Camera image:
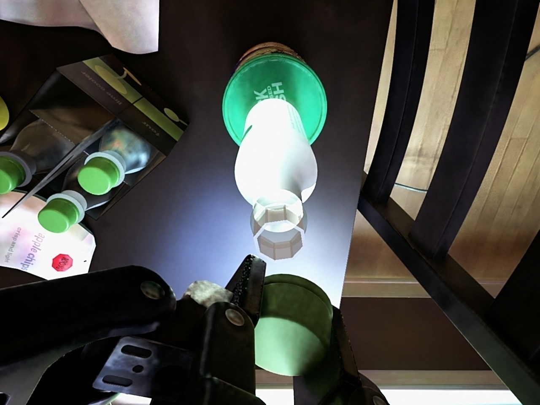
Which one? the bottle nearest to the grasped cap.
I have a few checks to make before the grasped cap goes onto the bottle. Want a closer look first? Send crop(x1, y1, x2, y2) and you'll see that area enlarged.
crop(180, 170, 380, 370)
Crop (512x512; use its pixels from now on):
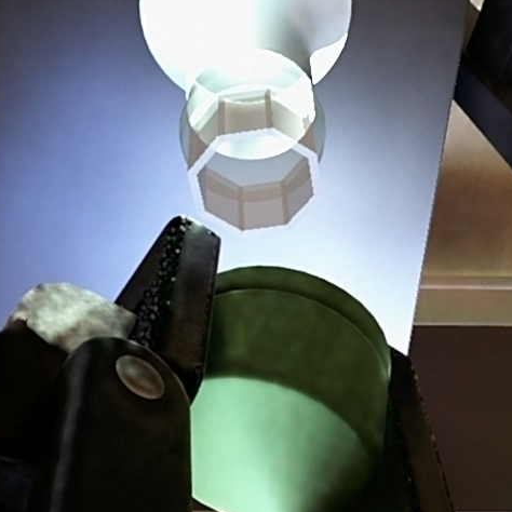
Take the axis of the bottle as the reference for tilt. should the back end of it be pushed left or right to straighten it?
right
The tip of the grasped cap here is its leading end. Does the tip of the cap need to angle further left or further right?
Further left
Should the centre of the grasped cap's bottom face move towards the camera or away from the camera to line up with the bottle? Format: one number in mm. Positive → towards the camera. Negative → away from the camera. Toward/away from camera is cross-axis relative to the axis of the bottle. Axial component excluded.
0.6
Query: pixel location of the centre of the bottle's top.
(255, 185)
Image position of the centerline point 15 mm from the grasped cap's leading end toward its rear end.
(258, 447)
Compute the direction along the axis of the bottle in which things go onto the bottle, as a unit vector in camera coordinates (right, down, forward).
[-0.01, -0.50, 0.87]
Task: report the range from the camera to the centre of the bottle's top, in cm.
13.8 cm
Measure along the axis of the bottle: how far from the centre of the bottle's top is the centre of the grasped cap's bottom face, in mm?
33.4 mm
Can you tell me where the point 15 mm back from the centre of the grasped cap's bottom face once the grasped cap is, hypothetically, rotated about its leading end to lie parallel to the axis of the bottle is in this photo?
(289, 449)
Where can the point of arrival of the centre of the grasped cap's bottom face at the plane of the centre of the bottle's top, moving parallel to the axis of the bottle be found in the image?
(268, 187)
